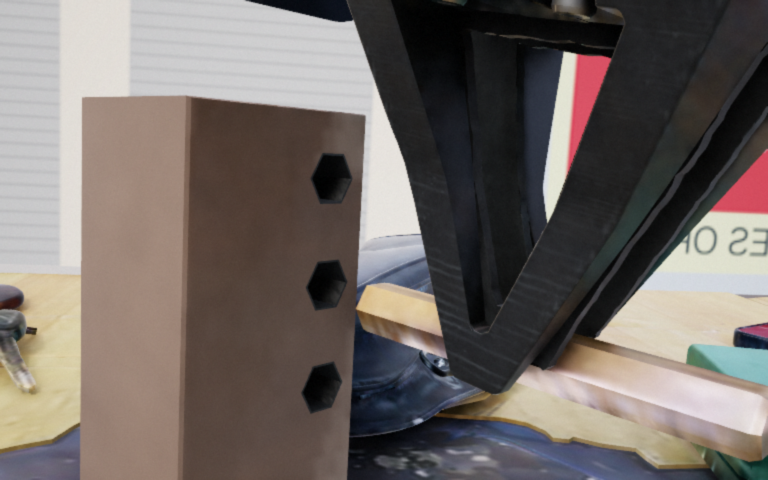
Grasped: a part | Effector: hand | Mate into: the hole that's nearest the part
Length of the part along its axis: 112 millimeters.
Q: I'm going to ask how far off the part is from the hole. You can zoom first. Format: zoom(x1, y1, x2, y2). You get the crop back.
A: zoom(270, 200, 470, 400)
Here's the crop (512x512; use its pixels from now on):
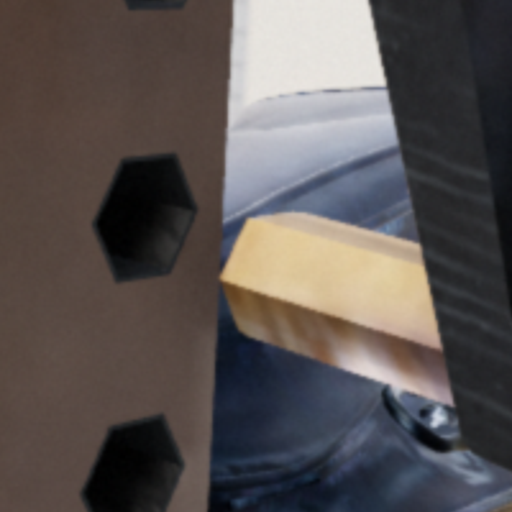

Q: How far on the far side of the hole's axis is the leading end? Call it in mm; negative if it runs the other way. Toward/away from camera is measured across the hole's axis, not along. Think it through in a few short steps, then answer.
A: Leading end at (258, 268), hole at (146, 217)
Gap along the axis ≈ 17.7 mm
Pushed straight in, it lands at (114, 232)
Its miss has a component of 27.5 px nearer to the camera
Scale that way ≈ 8.03 px/mm
Offset = 27.5 / 8.03 = 3.4 mm
Answer: -3.4

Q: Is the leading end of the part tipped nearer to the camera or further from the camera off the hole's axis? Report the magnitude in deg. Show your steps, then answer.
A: Leading end at (258, 268)
10 mm back along its center line: (349, 296)
If it were straight, that would be at (350, 291)
The difference has a component of 0.6 px further from the camera
At about 7.95 px/mm, that's 0.6 / 7.95 = 0.1 mm
Its back end leans asin(0.1 / 10) = 1° that way, so its leading end points nearer to the camera
Answer: 1° nearer

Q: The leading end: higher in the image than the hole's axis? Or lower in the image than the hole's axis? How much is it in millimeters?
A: 2.0 mm lower

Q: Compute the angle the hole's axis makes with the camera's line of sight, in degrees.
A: 45

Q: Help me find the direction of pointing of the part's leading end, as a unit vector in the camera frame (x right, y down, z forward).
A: [-0.73, -0.16, 0.66]

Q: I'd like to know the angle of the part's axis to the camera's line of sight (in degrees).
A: 49
